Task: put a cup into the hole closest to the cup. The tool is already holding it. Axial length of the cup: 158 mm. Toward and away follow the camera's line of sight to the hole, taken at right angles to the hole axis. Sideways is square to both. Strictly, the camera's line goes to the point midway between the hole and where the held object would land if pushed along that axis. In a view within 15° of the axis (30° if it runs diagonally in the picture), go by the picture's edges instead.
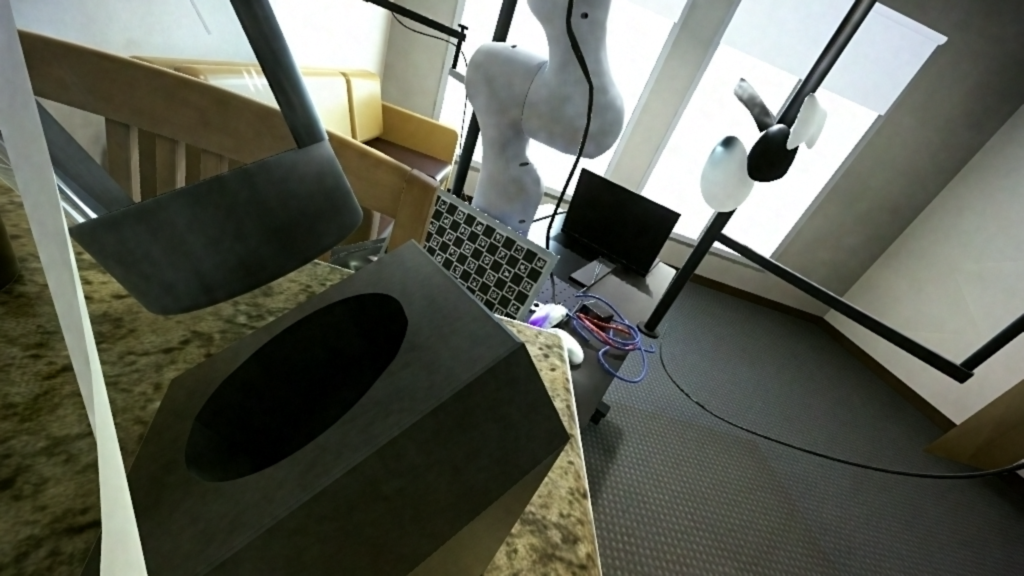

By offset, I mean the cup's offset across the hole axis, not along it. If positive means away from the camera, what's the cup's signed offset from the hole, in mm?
+25 mm

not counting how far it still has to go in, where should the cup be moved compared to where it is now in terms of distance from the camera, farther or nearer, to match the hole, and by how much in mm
nearer, 25 mm

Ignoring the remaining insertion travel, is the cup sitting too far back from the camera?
Yes.

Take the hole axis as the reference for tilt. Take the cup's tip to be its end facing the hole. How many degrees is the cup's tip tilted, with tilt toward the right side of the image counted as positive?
-6°

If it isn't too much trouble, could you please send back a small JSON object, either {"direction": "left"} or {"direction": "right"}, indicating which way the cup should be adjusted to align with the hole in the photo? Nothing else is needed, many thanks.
{"direction": "left"}

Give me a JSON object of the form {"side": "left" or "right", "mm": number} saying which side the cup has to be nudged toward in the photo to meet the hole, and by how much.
{"side": "left", "mm": 16}

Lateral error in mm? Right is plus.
16 mm
